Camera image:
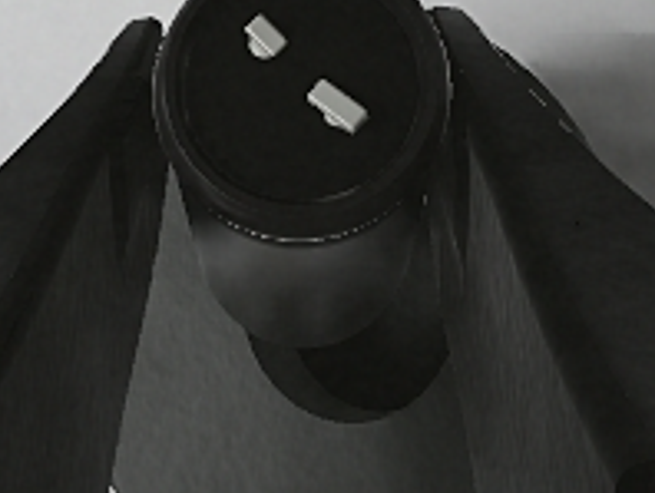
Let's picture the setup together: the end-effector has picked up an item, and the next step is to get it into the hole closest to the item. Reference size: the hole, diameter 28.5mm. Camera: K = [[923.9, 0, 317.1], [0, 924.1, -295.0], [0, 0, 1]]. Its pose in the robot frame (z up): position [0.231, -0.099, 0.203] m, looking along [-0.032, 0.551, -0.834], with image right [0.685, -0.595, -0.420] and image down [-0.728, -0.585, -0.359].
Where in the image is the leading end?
(305, 223)
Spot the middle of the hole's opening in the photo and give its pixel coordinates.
(348, 281)
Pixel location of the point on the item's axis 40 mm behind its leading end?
(302, 87)
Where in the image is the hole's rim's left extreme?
(239, 283)
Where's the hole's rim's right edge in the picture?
(461, 280)
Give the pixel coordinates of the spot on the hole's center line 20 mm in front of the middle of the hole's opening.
(318, 270)
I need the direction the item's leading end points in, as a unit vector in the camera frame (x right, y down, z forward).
[0.00, 0.72, 0.69]
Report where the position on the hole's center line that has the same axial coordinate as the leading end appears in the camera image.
(344, 280)
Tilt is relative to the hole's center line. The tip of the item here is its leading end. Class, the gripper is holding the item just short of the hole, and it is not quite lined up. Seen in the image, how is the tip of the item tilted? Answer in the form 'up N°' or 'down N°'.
down 11°
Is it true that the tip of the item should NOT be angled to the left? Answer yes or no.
yes
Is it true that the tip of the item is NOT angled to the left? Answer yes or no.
no
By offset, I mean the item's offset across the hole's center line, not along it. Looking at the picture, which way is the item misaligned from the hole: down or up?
Up
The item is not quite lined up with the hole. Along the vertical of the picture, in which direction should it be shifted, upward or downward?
Downward
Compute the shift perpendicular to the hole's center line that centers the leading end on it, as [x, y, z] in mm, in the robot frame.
[0.2, -8.0, 0.0]
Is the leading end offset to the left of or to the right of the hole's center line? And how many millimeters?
Left, 5.0 mm
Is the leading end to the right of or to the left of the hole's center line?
Left
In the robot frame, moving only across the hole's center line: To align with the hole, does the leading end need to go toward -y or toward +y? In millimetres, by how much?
-y, 8.0 mm
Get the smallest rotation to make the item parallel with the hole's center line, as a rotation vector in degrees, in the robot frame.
[2, -16, -1]
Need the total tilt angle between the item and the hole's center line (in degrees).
16°
